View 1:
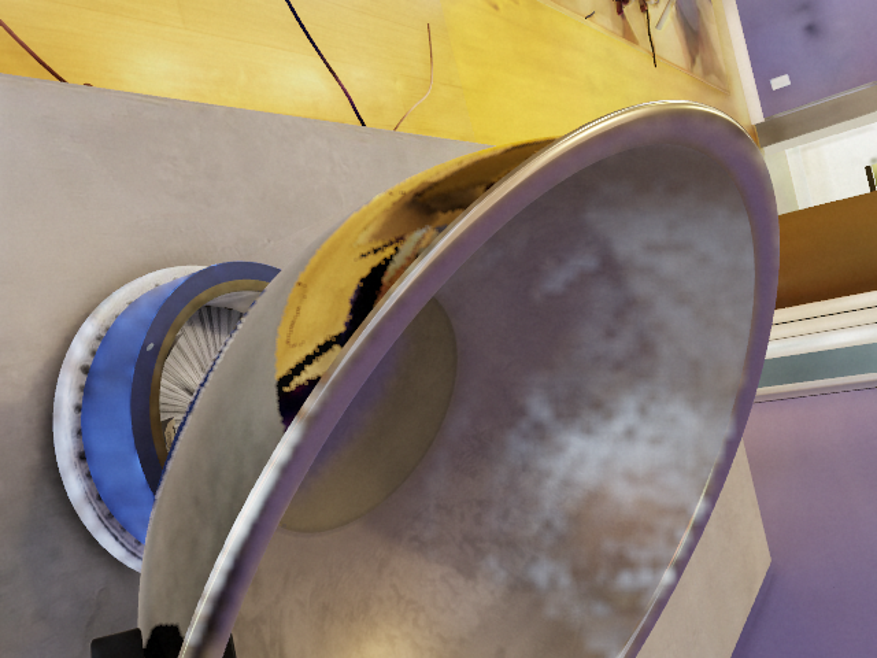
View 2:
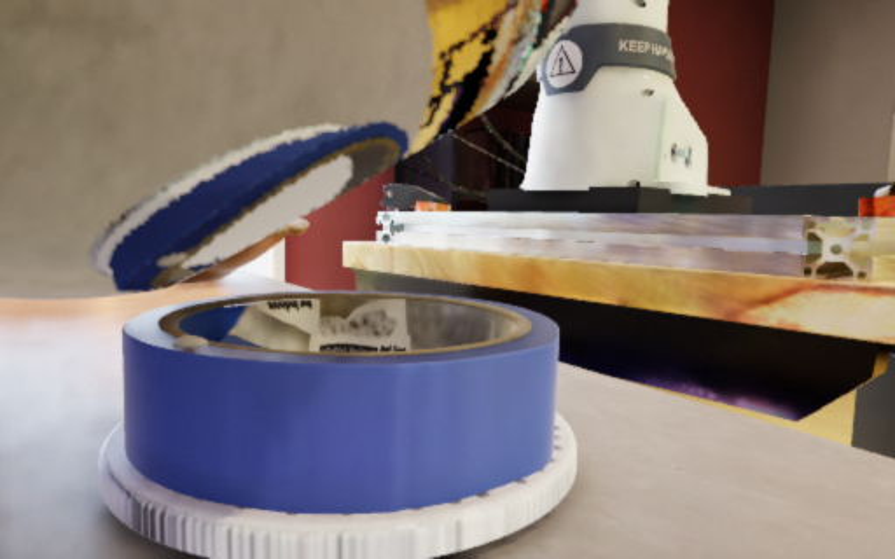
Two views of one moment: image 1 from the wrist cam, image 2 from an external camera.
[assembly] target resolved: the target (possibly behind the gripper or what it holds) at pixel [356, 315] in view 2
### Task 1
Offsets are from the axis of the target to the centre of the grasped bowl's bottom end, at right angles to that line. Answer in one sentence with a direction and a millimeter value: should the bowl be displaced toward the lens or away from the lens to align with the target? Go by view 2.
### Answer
It should be displaced 8.2 mm away from the lens.
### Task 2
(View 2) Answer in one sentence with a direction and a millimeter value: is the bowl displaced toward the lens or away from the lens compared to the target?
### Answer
It is displaced 8.2 mm toward the lens.
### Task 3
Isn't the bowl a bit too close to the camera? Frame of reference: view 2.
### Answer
Yes
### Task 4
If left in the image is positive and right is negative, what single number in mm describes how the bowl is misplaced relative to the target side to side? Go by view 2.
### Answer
+2.6 mm
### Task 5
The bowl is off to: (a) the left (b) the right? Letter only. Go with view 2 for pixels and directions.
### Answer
a
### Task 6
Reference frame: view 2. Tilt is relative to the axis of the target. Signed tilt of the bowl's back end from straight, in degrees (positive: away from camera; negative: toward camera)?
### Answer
-5°
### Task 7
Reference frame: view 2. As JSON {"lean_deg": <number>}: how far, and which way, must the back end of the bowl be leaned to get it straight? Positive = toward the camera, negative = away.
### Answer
{"lean_deg": -5}
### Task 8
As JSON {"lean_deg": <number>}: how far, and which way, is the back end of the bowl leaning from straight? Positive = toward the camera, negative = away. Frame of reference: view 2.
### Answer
{"lean_deg": 5}
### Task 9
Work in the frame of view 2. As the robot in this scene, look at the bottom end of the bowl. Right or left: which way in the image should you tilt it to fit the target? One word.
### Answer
left
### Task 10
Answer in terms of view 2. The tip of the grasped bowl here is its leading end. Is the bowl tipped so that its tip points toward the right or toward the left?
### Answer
Its tip points toward the right.
